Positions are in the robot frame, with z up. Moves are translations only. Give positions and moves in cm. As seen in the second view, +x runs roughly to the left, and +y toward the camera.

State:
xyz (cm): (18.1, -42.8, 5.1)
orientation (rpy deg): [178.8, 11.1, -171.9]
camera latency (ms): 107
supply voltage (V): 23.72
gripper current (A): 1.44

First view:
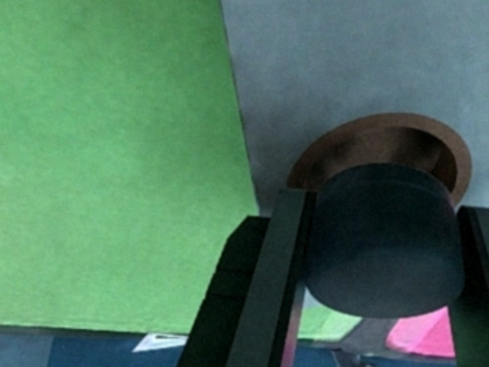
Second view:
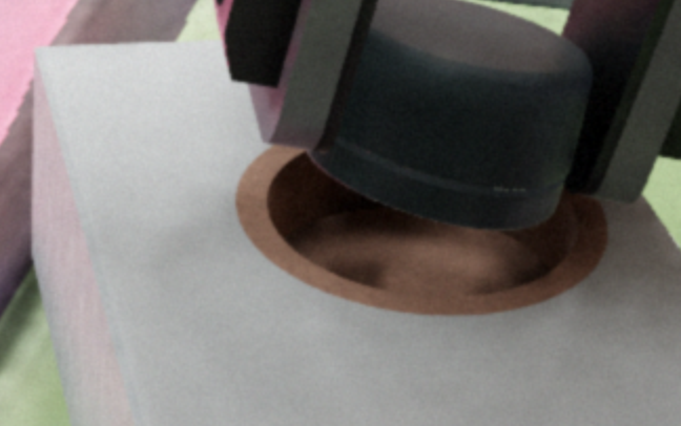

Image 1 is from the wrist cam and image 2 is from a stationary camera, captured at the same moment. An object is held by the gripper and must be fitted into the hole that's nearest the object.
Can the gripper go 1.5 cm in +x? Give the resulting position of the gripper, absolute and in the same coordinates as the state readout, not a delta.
(19.6, -42.8, 5.1)

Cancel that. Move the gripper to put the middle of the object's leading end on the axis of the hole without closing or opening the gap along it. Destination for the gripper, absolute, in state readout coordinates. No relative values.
(18.1, -42.8, 5.1)

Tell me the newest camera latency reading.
107 ms
